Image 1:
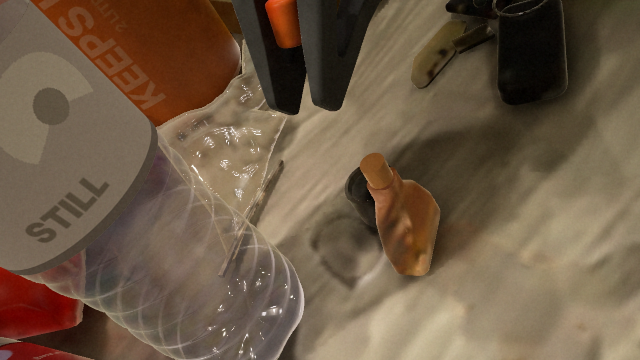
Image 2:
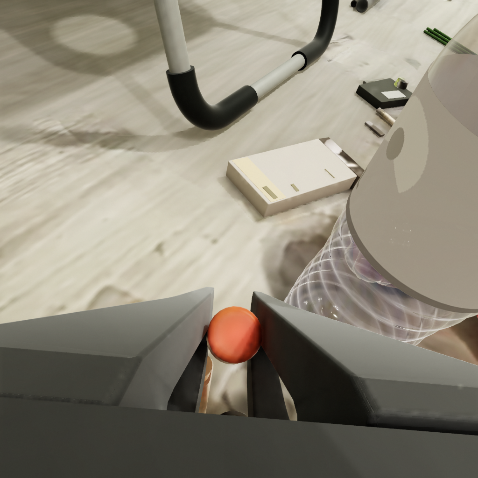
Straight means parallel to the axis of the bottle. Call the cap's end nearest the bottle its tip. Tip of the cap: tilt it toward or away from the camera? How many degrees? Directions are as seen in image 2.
Toward, 18°
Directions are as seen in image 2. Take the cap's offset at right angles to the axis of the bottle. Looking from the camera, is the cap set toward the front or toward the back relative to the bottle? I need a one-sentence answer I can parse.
It is set toward the front.
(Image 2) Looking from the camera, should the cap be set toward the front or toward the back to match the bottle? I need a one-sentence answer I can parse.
It should be set toward the back.
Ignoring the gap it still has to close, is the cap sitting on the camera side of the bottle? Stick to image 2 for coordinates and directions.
Yes
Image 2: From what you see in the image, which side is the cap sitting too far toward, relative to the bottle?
The right
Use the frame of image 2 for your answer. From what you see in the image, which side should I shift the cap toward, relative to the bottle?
The left
